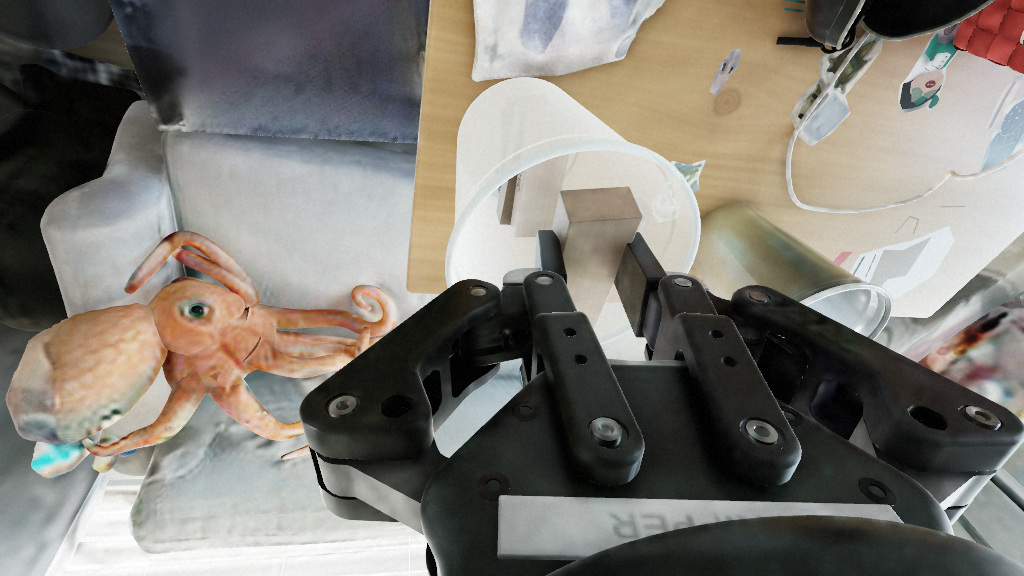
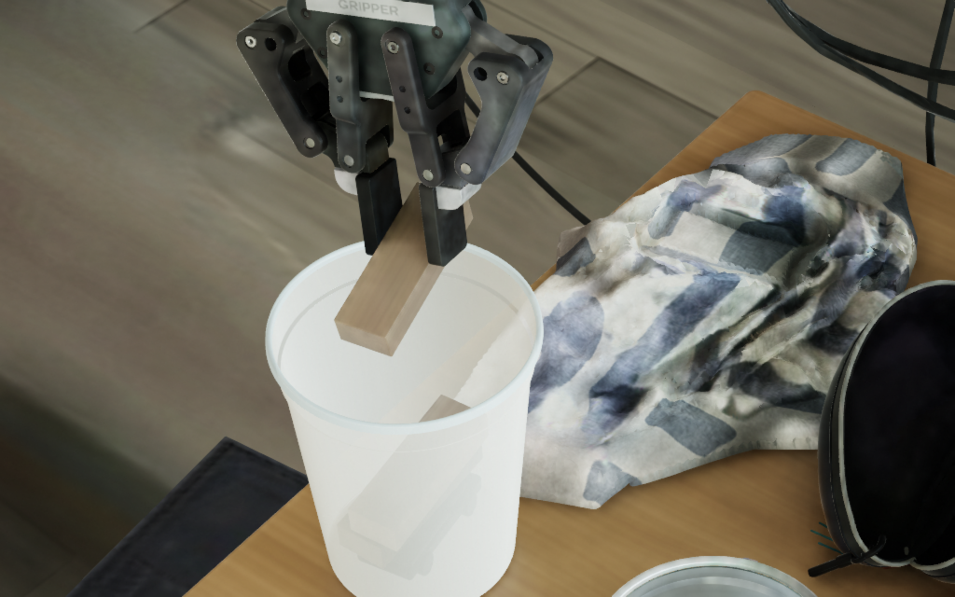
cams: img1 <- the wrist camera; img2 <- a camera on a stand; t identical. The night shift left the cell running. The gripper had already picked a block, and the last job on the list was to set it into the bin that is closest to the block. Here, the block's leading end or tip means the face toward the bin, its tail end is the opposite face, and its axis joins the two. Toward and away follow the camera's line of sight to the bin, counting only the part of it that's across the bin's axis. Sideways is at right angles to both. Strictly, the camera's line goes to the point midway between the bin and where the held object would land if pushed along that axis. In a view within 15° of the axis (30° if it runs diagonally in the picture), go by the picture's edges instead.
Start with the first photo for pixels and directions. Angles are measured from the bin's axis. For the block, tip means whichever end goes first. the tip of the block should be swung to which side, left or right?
left
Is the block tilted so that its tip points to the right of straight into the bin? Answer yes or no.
yes
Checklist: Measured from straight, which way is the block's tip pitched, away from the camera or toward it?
The tip is pitched 13° toward the camera.
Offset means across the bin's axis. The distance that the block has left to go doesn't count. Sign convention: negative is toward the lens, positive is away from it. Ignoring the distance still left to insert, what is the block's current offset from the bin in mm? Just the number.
-16.8
